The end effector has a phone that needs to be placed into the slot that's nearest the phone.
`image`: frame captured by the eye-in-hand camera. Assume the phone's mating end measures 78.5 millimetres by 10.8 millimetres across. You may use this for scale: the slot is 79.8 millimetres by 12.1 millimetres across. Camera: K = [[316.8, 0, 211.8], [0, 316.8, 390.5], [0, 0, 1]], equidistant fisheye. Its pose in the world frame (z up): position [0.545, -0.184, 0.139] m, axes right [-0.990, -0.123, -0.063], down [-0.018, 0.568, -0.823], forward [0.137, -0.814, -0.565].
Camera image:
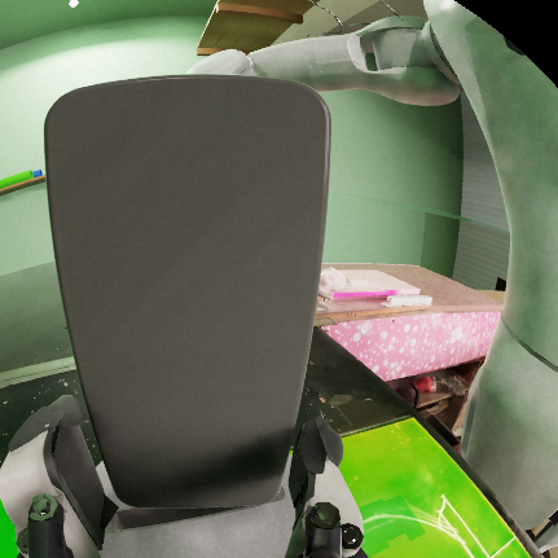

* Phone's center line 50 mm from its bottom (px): (193, 424)
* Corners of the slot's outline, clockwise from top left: (113, 511), (261, 483), (269, 500), (113, 530)
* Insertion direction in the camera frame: [0.06, 0.82, 0.56]
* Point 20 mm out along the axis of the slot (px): (185, 484)
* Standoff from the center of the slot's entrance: 0.0060 m
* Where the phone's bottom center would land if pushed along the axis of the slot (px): (199, 507)
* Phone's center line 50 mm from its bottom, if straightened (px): (185, 424)
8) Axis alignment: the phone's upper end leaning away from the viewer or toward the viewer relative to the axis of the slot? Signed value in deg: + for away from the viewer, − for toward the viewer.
-1
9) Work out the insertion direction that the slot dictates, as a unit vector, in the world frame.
[0.00, 0.00, -1.00]
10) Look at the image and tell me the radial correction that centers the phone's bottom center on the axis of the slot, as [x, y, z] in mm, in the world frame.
[4.6, 0.8, 0.0]
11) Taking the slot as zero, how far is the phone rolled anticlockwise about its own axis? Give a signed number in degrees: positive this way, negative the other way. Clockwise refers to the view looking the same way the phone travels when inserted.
-10
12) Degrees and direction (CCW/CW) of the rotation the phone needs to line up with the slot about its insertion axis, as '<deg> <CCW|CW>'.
10 CCW
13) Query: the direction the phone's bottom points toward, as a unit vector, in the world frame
[0.06, 0.00, -1.00]
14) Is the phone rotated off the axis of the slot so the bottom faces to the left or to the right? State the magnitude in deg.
Left, 3 degrees
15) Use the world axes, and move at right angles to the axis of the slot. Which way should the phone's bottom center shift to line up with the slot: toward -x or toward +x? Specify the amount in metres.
+x, 0.0046 m
